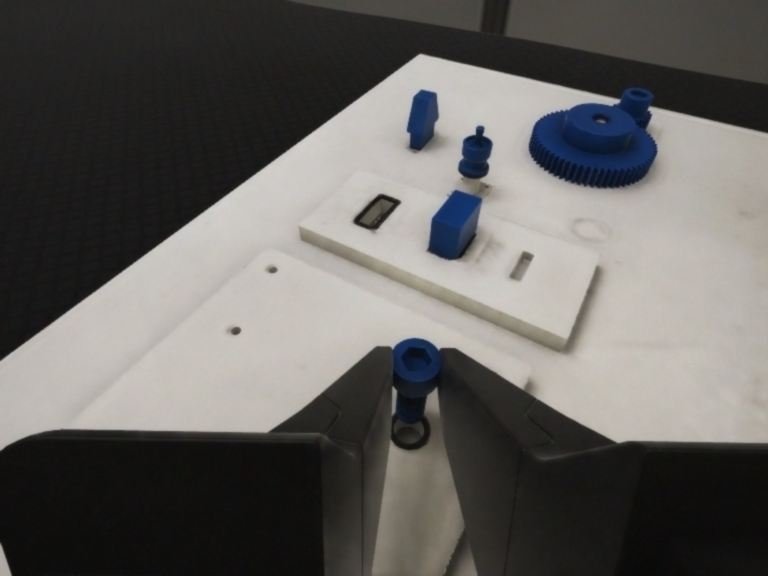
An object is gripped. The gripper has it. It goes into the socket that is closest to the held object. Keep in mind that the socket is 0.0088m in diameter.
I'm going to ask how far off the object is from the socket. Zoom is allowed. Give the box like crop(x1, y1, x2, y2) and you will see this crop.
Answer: crop(350, 340, 480, 470)
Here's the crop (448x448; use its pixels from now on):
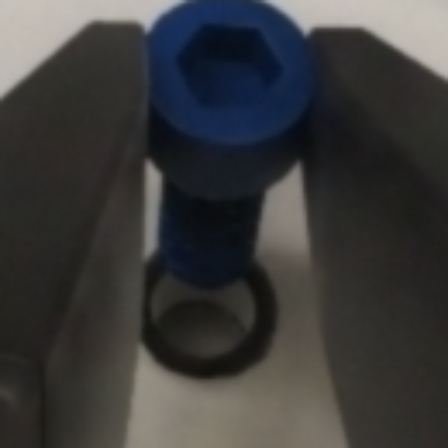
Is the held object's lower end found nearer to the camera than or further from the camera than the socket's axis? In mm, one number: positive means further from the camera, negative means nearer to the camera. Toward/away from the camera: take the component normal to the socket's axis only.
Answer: +3.1
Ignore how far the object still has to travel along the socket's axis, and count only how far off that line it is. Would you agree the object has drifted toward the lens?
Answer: No
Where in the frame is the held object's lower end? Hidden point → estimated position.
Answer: [205, 246]
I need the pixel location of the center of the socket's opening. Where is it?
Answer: [203, 305]
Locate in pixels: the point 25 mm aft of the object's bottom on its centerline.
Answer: [225, 87]
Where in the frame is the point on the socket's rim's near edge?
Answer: [198, 357]
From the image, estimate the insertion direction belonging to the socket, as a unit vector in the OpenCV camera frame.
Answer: [0.00, 0.66, 0.75]
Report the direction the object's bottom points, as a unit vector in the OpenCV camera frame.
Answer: [-0.01, 0.66, 0.75]
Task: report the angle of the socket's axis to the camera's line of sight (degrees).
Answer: 24°
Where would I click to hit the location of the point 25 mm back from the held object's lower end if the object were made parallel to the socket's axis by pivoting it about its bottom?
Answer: [220, 87]
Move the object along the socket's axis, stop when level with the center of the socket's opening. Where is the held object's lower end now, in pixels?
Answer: [203, 270]
